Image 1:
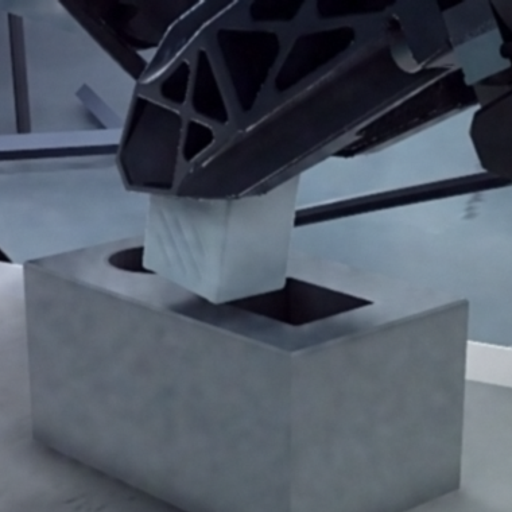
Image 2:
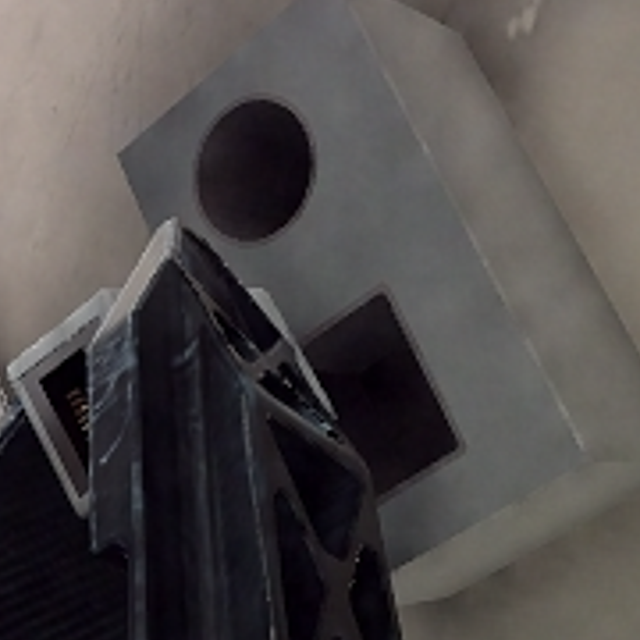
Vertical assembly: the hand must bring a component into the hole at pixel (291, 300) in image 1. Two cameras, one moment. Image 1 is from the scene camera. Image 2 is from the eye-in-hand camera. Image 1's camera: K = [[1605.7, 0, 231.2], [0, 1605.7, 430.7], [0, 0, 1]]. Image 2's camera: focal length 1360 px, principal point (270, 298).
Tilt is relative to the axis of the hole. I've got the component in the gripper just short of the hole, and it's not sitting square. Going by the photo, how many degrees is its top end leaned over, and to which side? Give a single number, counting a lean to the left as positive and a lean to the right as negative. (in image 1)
-7°
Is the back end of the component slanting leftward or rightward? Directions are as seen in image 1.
It slants rightward.
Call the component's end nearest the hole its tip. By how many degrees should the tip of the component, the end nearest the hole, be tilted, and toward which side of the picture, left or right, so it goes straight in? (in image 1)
7° to the right
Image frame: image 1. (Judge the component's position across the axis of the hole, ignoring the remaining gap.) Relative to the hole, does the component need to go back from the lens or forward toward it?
Back from the lens, 0.7 mm.
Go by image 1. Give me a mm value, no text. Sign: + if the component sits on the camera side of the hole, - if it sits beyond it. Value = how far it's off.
0.7
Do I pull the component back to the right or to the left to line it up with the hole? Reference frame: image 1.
right
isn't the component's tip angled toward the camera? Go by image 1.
no
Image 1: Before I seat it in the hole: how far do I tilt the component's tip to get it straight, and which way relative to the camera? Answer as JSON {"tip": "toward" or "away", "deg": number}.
{"tip": "toward", "deg": 4}
